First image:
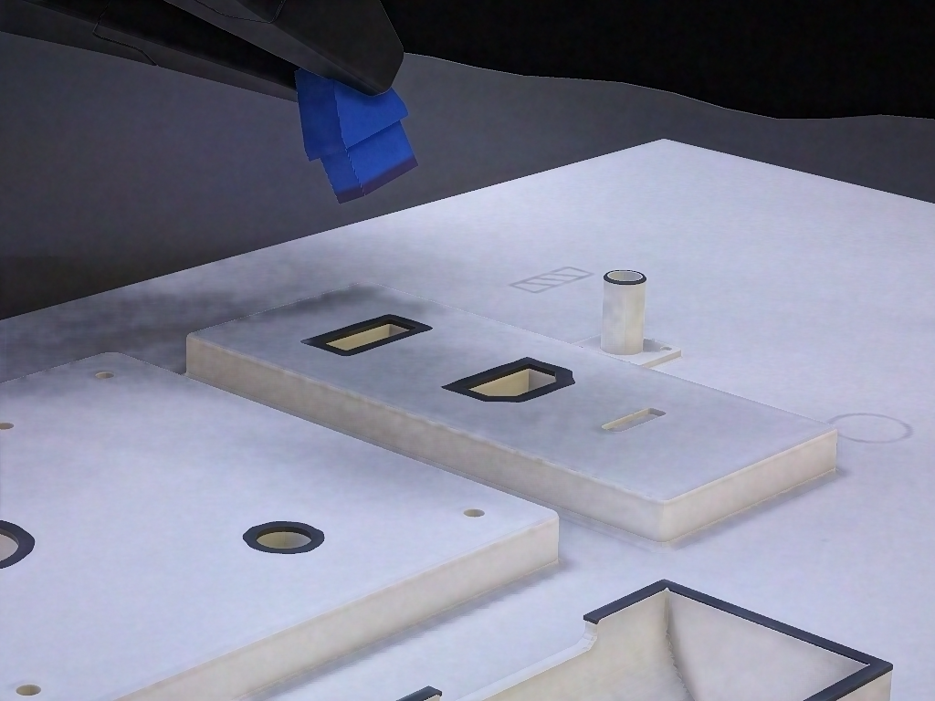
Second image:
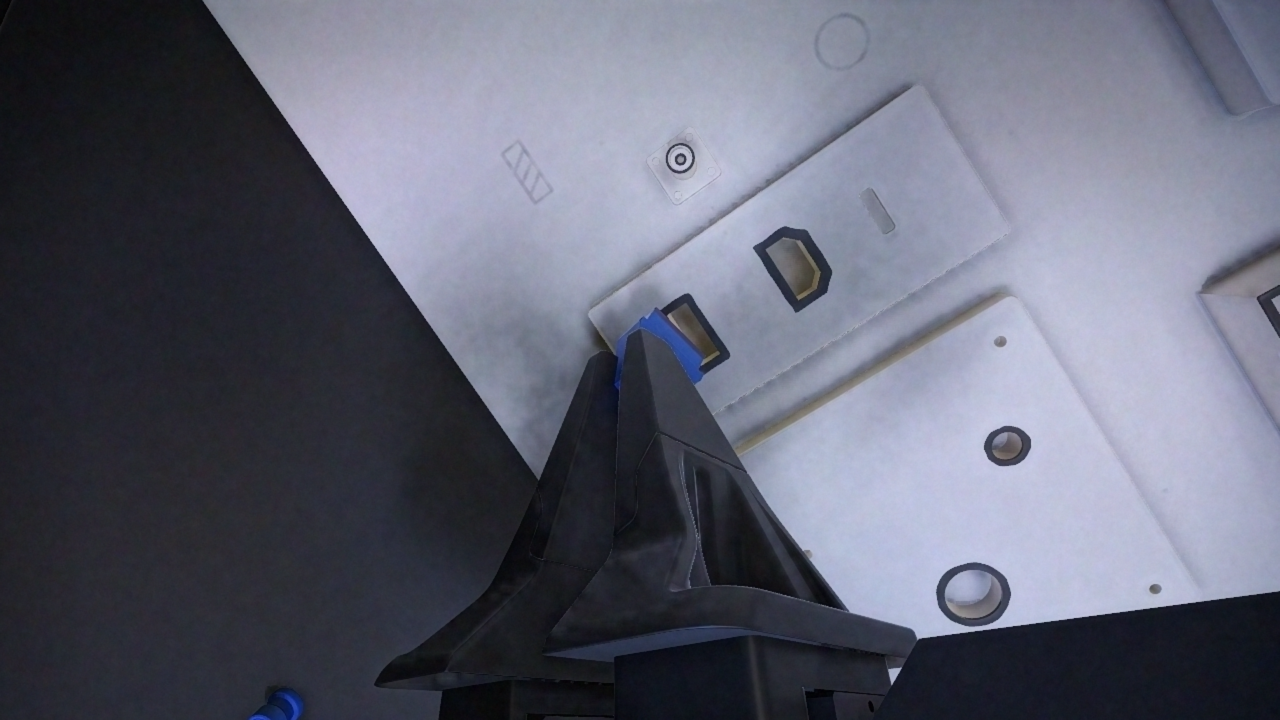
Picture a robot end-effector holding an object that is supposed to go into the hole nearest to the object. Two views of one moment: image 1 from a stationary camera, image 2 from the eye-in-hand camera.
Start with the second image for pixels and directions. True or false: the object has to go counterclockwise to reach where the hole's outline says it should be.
False.
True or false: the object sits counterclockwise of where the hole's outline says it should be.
True.
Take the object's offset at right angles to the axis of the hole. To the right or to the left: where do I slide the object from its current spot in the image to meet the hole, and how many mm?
To the right, 4.1 mm
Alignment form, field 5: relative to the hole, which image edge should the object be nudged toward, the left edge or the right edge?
Right edge
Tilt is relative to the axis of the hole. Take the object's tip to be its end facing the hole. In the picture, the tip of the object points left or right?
right
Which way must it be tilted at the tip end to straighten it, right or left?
left
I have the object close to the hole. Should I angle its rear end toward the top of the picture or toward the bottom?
Top
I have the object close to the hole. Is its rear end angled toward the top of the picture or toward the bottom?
Bottom
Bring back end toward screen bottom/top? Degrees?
Toward screen top, 21°
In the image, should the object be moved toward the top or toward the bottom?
Bottom
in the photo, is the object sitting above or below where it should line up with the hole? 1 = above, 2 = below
1
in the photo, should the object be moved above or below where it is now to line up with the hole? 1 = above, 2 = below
2
